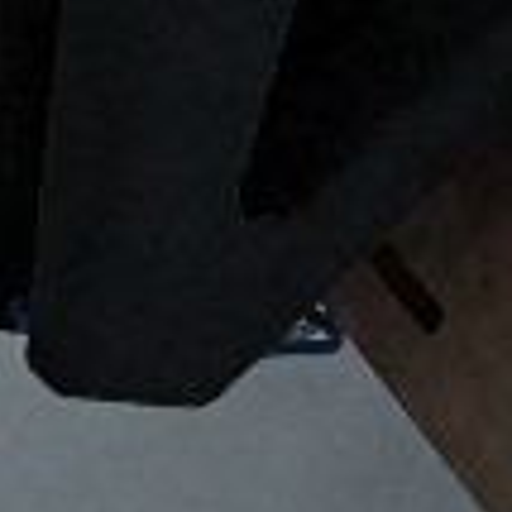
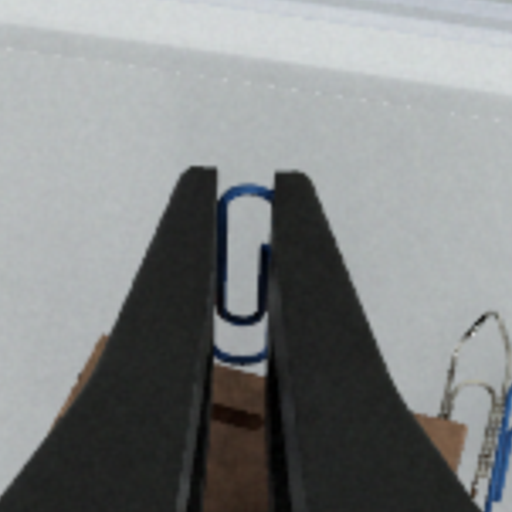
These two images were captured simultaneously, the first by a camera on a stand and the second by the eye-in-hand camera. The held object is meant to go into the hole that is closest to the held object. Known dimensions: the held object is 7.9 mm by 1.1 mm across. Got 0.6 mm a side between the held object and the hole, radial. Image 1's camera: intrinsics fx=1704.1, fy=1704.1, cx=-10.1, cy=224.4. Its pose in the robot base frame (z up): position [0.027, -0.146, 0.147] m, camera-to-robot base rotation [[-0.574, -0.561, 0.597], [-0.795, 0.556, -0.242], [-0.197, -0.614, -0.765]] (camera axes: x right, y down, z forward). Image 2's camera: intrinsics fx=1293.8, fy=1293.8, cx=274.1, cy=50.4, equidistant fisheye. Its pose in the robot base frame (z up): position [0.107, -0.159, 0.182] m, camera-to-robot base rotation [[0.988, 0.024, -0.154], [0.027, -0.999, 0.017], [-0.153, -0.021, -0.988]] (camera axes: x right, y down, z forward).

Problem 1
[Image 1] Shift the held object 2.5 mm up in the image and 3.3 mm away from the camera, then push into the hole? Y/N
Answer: No. That move goes the wrong way. Tilt the held object's back end 3.0 deg down in the image and 2.3 deg away from the camera, pivoting on its leading end. Twist it 14.2 deg clockwise, as seen from its back end. Move the held object 2.5 mm up in the image and 3.3 mm towards the camera. Then guide it straight in.
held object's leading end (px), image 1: (329, 322)
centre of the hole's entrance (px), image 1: (402, 282)
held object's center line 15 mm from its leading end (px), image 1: (176, 324)
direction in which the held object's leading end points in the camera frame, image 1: [0.80, 0.03, 0.60]
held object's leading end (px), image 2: (239, 363)
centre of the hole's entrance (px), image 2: (224, 414)
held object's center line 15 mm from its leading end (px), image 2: (242, 275)
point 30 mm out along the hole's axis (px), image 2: (229, 215)
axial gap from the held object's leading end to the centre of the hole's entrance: 4.3 mm
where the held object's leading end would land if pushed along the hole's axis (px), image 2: (238, 388)
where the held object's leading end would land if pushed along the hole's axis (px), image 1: (370, 318)
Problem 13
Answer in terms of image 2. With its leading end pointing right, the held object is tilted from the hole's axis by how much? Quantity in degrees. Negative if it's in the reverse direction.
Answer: 0.3
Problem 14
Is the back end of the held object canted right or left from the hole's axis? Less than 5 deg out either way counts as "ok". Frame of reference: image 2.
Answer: ok
